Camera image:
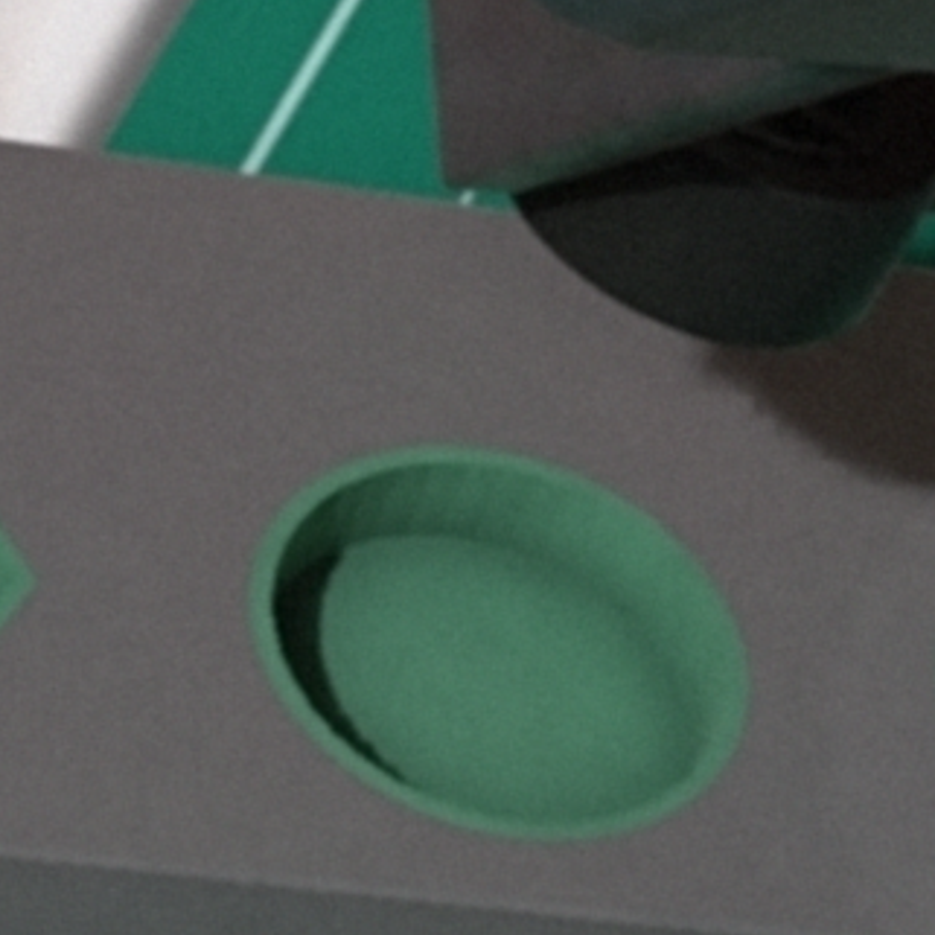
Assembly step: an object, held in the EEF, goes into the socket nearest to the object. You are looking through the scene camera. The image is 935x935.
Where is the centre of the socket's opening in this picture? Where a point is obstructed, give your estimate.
(501, 637)

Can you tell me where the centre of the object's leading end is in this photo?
(679, 215)

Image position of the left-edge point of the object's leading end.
(489, 118)

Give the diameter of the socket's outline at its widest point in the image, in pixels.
471

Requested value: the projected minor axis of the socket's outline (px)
337

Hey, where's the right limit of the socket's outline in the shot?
(720, 724)

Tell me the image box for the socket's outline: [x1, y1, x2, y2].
[271, 462, 727, 821]

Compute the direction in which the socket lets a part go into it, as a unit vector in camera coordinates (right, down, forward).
[-0.26, 0.63, 0.73]

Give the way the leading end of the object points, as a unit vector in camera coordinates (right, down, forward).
[-0.40, 0.69, 0.60]

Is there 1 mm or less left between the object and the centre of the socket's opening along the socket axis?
no

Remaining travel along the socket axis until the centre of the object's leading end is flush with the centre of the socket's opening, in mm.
31 mm

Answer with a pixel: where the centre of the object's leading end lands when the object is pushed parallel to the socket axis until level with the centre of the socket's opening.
(537, 569)

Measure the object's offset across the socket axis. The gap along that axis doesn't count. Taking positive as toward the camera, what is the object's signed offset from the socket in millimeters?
-7 mm

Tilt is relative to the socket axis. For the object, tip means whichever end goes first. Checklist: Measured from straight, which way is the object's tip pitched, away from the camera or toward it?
The tip is pitched 10° toward the camera.

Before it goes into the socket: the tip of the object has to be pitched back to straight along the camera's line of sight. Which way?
Away from the lens

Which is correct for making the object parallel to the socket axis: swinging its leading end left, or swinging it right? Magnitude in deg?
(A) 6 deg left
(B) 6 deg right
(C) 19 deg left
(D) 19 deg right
B

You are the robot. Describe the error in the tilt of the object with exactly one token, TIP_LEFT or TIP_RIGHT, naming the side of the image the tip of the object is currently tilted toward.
TIP_LEFT
